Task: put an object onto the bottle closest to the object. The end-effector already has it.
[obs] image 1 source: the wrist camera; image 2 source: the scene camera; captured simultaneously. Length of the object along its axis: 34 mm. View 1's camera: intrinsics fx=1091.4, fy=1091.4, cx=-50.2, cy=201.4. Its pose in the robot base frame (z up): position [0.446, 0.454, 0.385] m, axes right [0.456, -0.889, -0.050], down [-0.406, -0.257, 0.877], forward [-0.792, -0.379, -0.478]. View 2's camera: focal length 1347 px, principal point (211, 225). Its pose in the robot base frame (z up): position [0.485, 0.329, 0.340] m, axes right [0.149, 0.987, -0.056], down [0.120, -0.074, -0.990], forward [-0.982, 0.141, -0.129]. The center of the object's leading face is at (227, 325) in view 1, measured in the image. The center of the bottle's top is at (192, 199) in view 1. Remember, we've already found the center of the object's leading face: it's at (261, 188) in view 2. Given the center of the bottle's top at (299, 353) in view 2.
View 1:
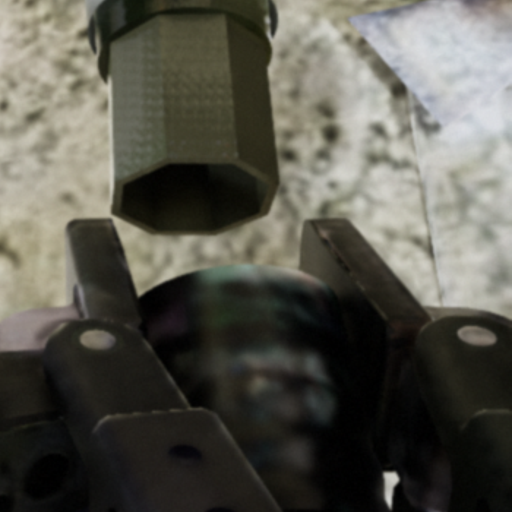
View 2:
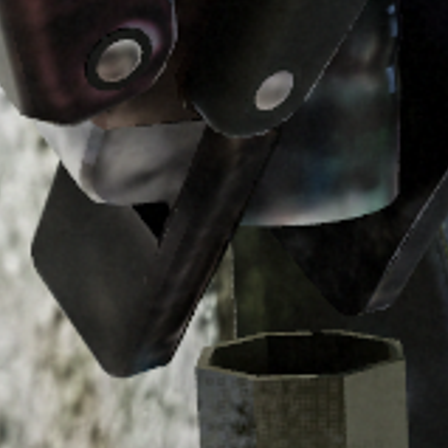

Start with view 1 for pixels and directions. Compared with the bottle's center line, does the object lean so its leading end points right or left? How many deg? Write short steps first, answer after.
Leading end at (227, 325)
20 mm back along its center line: (251, 457)
If it were straight, that would be at (238, 465)
The difference has a component of 13.0 px right
At about 7.83 px/mm, that's 13.0 / 7.83 = 1.7 mm
Its tail end leans asin(1.7 / 20) = 5° that way, so its leading end points left
Final answer: 5° left
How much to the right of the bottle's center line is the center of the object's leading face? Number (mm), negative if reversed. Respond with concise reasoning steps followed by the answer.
Leading end at (227, 325), bottle at (192, 199)
Gap along the axis ≈ 19.9 mm
Pushed straight on, it lands at (218, 202)
Its miss has a component of 25.1 px right
Scale that way ≈ 6.83 px/mm
Offset = 25.1 / 6.83 = 3.7 mm
Final answer: 3.7
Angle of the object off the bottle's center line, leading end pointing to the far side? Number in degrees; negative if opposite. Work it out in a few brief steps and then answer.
If it were straight, the object would be seen about 68° from end-on
It's seen about 60° from end-on
Its tail end leans 68 - 60 = 8° to the near side, so its leading end points to the far side
Final answer: 8
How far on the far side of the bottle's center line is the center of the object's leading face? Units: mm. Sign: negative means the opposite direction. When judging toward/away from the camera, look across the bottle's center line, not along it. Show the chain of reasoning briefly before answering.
View 1: leading end at (227, 325), bottle at (192, 199)
View 2: leading end at (261, 188), bottle at (299, 353)
Let g be the gap along the axis, d the offset away from view 1's camera, and s the offset to the right in view 1
s ≈ 3.7 mm
In view 1 it looks 18.1 mm out along the axis: 0.88 g + 0.48 d - 0.01 s = 18.1
In view 2 it looks -3.4 mm across the axis (right is positive): -0.79 d - 0.61 s = -3.4
Solving: g = 19.8 mm, d = 1.4 mm
Final answer: 1.4
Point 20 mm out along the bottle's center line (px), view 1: (200, 323)
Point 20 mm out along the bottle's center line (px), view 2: (291, 184)
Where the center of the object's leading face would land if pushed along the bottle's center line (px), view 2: (270, 358)
